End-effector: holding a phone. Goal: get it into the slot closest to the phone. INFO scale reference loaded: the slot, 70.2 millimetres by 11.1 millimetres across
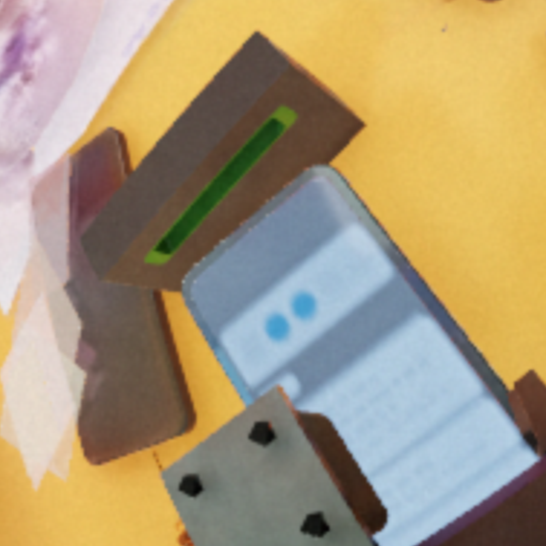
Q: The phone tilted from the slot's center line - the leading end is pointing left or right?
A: Right
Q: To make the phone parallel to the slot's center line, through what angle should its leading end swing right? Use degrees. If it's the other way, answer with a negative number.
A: -2
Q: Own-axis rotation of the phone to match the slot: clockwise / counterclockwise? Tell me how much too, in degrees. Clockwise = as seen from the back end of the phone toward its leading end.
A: Counterclockwise, 6°
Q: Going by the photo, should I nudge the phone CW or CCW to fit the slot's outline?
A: Nudge it 6° CCW.
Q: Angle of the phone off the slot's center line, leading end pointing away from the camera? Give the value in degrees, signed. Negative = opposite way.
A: -2
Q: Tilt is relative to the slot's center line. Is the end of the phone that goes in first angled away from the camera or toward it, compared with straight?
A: toward
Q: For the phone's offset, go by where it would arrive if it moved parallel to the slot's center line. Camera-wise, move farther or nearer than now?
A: Farther
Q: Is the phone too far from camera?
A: No
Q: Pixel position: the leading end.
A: [250, 222]
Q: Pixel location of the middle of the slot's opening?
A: [217, 189]
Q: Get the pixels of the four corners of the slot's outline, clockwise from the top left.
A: [272, 116], [287, 126], [170, 255], [152, 250]
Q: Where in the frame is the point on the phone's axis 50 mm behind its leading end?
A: [332, 344]
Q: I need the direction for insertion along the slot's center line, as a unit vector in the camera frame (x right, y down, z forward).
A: [-0.59, -0.71, 0.39]
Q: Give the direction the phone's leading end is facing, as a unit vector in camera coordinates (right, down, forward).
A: [-0.56, -0.75, 0.35]
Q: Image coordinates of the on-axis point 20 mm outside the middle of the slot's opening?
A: [243, 226]
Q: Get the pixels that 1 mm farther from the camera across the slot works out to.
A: 1.5
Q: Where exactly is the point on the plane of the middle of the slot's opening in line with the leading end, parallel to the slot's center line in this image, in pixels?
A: [208, 164]
